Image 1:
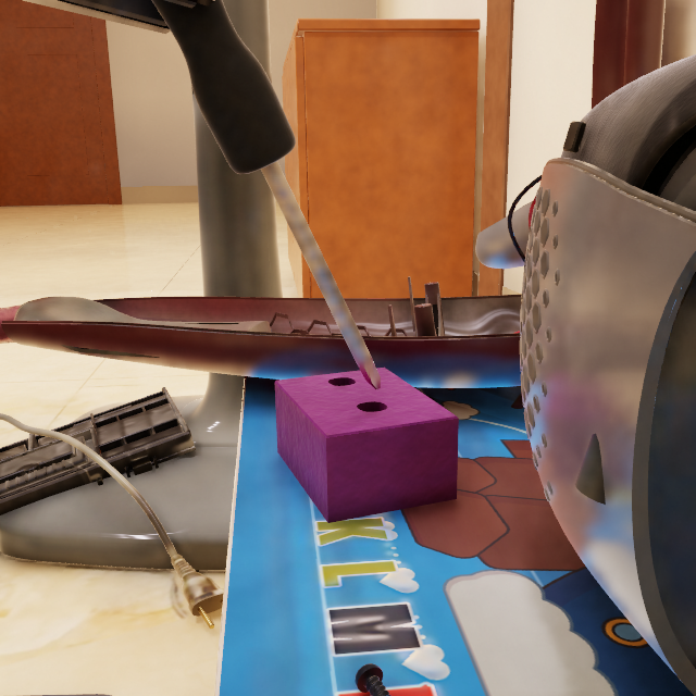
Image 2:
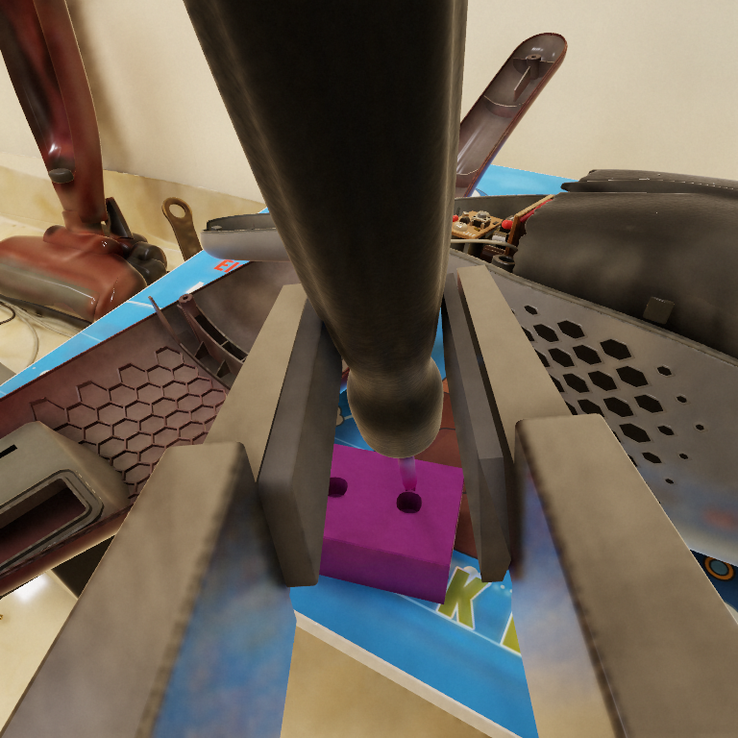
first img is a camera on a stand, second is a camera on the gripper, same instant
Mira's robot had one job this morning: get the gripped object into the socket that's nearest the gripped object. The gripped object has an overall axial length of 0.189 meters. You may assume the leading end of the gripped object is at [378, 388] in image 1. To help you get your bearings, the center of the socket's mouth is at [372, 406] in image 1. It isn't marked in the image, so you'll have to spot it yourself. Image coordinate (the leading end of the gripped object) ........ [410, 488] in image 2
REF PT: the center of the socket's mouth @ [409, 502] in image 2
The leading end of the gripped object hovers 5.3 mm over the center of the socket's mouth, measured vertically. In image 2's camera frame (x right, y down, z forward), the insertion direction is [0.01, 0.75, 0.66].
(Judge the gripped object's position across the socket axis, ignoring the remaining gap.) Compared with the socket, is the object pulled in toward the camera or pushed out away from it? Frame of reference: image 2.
Pushed out
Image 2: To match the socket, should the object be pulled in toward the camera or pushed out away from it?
Pulled in
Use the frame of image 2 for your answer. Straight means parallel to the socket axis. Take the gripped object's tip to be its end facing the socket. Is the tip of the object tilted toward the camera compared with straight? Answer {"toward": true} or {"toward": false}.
{"toward": false}
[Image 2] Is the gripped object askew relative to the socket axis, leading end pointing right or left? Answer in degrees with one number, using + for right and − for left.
3
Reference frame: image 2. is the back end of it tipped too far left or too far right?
left
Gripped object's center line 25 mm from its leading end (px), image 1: [343, 317]
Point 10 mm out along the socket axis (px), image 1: [371, 374]
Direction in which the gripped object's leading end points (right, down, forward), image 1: [0.41, 0.82, 0.39]
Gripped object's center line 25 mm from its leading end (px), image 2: [408, 471]
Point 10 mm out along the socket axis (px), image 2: [410, 484]
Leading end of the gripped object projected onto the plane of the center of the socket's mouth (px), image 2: [410, 498]
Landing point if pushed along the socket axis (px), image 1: [378, 405]
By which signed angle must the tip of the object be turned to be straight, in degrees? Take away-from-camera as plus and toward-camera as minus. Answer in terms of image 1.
-11°
